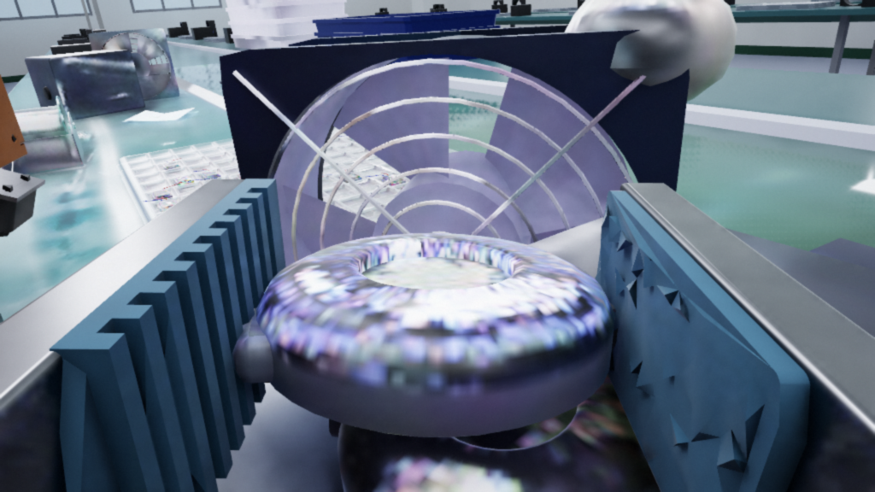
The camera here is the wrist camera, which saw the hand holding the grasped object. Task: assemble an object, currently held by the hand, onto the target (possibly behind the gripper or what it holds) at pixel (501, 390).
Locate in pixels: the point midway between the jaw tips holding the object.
(436, 262)

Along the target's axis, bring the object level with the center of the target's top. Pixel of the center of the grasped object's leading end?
(437, 382)

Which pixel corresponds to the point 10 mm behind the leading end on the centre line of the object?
(436, 275)

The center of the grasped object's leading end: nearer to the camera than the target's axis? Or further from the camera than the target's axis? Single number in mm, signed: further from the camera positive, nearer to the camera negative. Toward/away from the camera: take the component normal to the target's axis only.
2.3

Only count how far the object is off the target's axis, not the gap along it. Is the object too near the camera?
No

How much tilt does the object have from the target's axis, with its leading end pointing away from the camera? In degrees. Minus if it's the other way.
-9

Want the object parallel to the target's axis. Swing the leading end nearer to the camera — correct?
No

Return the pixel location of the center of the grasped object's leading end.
(435, 346)

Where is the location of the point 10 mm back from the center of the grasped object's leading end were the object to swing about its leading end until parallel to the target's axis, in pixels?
(430, 280)

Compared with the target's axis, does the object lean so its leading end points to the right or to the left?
Left

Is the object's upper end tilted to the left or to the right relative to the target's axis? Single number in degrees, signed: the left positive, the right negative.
-4

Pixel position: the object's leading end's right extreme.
(603, 351)
